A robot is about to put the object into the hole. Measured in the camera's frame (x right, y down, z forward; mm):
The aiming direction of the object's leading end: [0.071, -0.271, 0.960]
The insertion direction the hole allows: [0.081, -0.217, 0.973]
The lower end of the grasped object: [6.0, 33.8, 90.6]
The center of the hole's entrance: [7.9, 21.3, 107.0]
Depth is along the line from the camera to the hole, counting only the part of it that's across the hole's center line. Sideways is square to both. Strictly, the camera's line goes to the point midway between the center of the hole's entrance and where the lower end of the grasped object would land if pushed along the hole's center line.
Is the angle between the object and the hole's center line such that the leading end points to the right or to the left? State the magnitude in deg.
1° left

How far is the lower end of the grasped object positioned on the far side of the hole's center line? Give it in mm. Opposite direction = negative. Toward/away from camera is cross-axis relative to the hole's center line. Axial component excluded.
8.6

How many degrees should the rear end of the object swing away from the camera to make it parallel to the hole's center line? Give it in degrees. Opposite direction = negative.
-3

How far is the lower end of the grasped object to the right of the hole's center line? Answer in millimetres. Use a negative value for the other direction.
-0.4
